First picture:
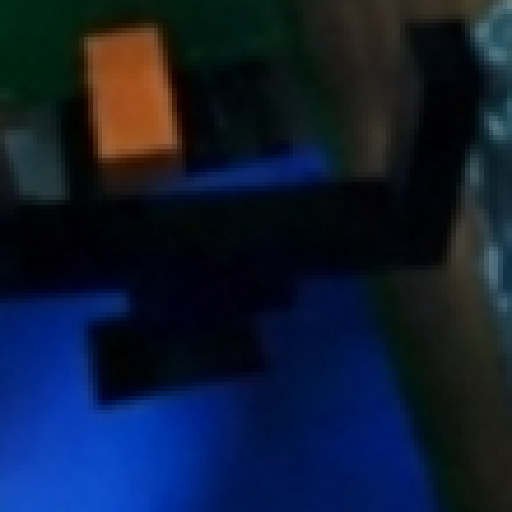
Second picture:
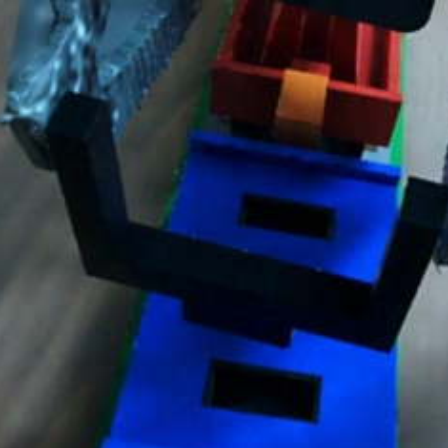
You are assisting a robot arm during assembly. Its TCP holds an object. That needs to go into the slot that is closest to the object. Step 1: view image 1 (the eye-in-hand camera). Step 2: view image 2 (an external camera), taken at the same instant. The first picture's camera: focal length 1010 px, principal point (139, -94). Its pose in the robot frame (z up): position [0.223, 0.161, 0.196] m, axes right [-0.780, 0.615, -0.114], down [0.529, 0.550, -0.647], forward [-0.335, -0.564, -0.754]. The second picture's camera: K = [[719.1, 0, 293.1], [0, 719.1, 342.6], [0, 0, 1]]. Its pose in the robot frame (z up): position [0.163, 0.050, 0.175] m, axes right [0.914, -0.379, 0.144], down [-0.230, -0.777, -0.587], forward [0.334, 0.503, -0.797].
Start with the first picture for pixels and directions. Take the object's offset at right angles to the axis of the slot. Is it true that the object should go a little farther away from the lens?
Yes
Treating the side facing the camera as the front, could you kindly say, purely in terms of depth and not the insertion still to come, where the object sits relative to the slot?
In front of it
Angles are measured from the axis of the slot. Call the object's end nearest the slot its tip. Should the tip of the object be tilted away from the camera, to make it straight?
Yes
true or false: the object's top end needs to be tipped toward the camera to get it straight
true
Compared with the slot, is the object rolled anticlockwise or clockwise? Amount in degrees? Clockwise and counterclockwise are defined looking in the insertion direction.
Clockwise, 8°
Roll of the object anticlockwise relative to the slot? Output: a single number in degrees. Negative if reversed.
-8
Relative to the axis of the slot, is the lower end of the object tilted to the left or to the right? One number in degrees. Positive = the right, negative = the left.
-3
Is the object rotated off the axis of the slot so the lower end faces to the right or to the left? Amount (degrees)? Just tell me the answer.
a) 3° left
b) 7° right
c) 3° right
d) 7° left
a
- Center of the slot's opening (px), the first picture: (173, 345)
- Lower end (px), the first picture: (212, 292)
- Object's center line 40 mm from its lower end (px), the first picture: (193, 89)
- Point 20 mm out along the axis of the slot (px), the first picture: (159, 294)
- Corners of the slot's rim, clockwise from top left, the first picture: (91, 327), (241, 293), (259, 364), (102, 400)
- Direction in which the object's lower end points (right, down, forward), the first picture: [0.09, 0.75, 0.66]
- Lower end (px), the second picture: (241, 322)
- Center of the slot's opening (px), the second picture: (263, 390)
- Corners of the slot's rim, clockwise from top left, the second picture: (214, 362), (317, 379), (313, 419), (206, 402)
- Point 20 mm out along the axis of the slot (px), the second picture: (275, 332)
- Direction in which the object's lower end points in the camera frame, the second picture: [-0.09, 0.48, 0.87]
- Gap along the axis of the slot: 19.7 mm
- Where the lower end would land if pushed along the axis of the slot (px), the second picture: (233, 380)
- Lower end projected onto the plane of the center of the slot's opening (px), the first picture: (220, 344)
